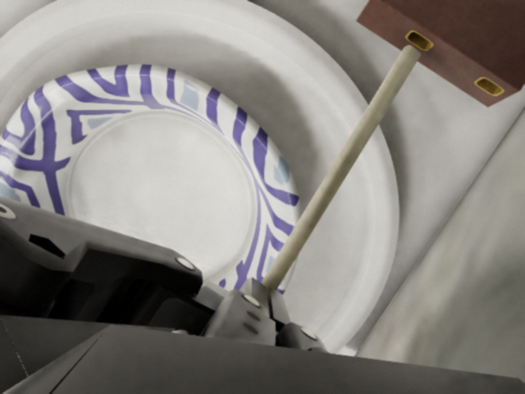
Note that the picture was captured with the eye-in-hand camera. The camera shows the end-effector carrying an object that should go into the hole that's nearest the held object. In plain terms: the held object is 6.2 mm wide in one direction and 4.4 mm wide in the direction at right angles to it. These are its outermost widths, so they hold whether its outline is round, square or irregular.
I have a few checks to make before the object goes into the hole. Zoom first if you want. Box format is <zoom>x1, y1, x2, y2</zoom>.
<zoom>350, 0, 450, 100</zoom>
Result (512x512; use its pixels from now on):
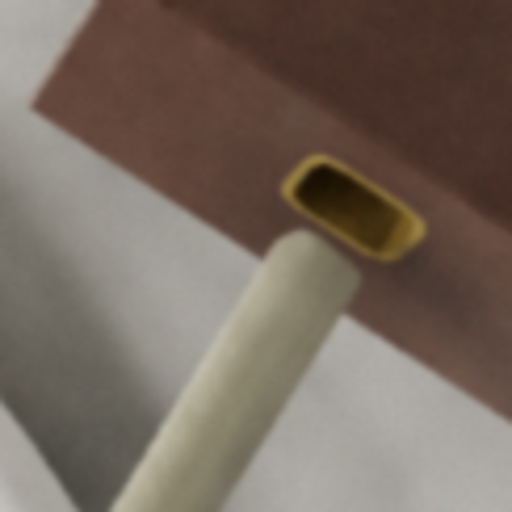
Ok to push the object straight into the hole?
Not yet. Turn the object 10° anticlockwise, as seen from its back end. Then guide it straight in.
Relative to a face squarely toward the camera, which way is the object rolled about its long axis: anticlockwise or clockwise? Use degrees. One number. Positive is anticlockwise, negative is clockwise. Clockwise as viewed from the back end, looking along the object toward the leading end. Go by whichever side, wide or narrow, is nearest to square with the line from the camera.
-18
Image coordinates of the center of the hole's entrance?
(352,209)
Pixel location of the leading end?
(321,257)
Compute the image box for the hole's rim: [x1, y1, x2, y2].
[292, 164, 413, 253]
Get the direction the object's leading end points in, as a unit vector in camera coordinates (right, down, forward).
[0.53, -0.83, 0.15]
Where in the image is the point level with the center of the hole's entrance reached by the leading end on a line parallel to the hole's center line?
(352,206)
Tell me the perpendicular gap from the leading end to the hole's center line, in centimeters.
0.03
